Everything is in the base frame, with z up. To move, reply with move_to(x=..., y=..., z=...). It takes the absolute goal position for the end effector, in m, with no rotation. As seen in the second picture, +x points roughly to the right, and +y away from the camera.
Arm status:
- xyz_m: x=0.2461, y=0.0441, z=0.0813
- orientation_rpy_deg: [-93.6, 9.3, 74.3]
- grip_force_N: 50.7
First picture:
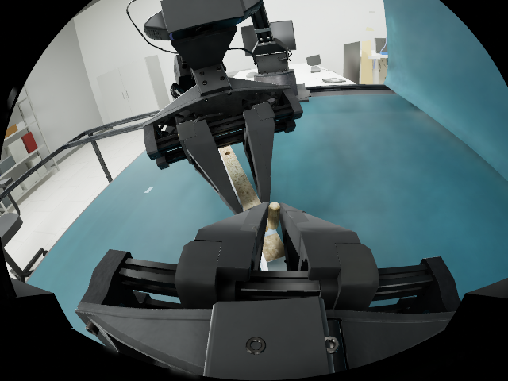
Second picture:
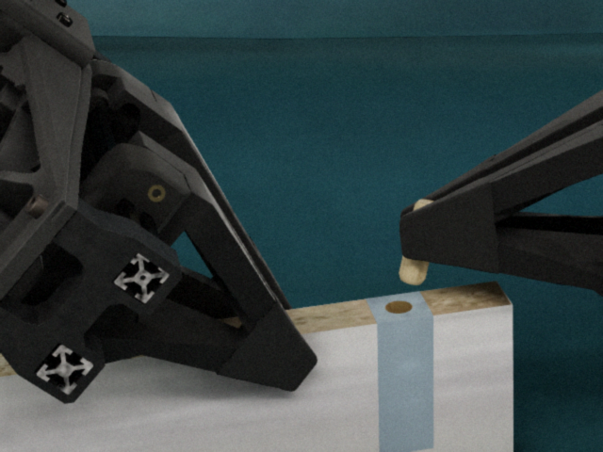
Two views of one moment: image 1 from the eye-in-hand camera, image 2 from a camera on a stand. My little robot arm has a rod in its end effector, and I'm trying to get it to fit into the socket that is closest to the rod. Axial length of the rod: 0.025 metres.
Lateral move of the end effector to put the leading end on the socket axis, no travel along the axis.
move_to(x=0.2409, y=0.0374, z=0.0813)
